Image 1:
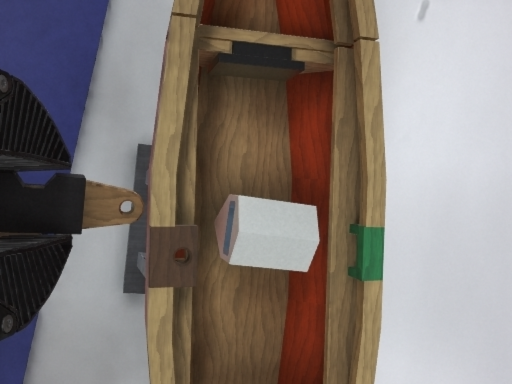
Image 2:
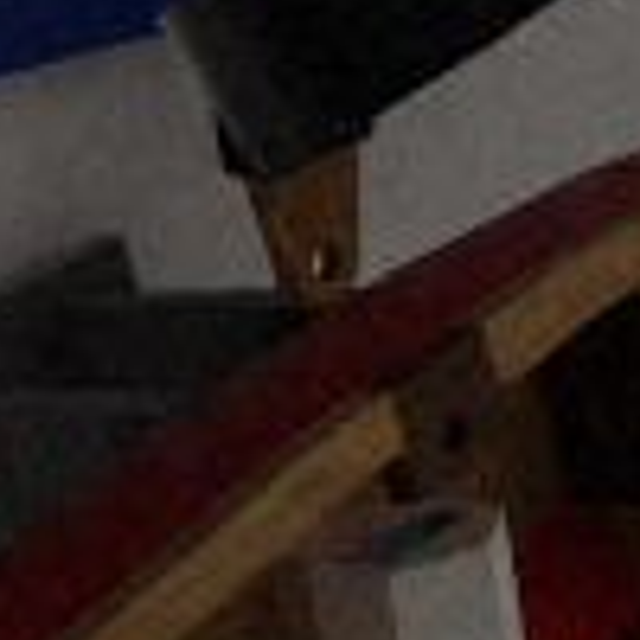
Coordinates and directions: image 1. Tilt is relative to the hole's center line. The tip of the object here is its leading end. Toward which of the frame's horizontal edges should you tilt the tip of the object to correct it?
Toward the bottom edge

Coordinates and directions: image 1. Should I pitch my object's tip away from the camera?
No.

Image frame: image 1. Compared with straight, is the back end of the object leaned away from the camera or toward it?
Toward the camera

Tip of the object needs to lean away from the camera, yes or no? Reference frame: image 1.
No

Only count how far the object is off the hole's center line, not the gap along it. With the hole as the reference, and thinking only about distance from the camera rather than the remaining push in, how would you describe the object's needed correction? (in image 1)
Closer to the camera

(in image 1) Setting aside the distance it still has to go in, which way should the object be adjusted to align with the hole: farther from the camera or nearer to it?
Nearer

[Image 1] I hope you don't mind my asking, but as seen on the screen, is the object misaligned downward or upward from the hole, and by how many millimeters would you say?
Upward, 4.0 mm
